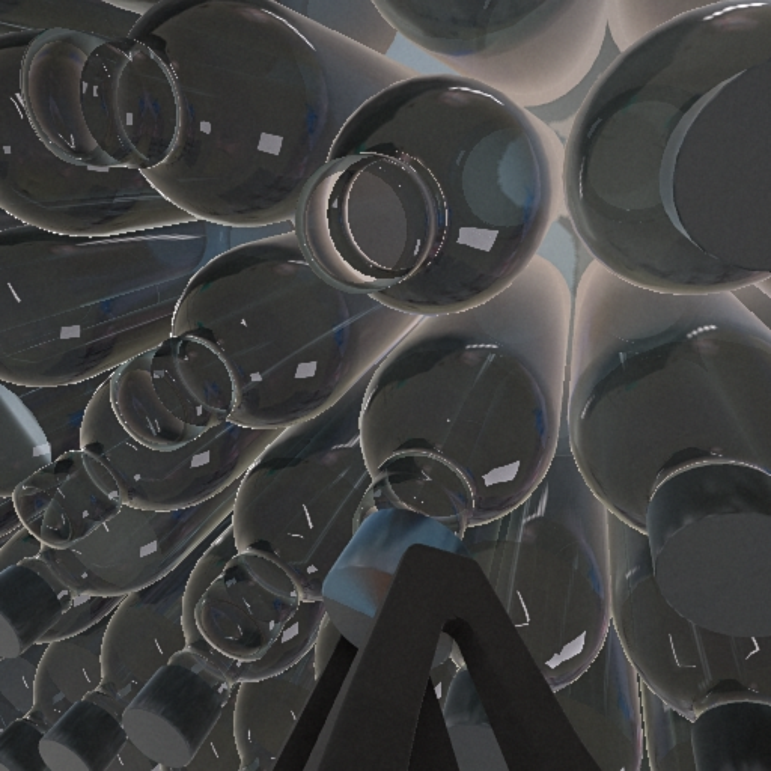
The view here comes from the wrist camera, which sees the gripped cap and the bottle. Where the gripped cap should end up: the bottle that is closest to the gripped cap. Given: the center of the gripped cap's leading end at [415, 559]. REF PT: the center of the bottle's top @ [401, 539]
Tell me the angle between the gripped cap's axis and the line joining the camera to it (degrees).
51
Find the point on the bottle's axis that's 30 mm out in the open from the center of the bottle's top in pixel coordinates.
[352, 643]
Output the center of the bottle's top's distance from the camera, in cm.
12.7 cm
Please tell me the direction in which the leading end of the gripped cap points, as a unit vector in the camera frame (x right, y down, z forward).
[0.41, -0.47, 0.78]
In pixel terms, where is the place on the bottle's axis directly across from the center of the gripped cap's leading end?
[396, 550]
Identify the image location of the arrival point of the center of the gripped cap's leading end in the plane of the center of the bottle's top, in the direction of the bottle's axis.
[420, 547]
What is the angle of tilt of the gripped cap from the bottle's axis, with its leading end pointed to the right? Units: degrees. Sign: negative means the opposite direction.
3
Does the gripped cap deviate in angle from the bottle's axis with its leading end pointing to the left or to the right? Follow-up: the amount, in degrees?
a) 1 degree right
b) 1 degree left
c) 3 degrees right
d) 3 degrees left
c
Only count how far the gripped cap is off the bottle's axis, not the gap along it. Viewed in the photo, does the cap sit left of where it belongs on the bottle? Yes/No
No
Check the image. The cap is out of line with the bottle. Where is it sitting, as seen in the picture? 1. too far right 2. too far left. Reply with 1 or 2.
1
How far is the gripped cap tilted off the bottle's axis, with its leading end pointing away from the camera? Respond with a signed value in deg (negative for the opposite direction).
-8
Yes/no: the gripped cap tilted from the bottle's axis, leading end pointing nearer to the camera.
Yes
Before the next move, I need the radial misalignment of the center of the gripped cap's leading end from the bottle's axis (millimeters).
4.5
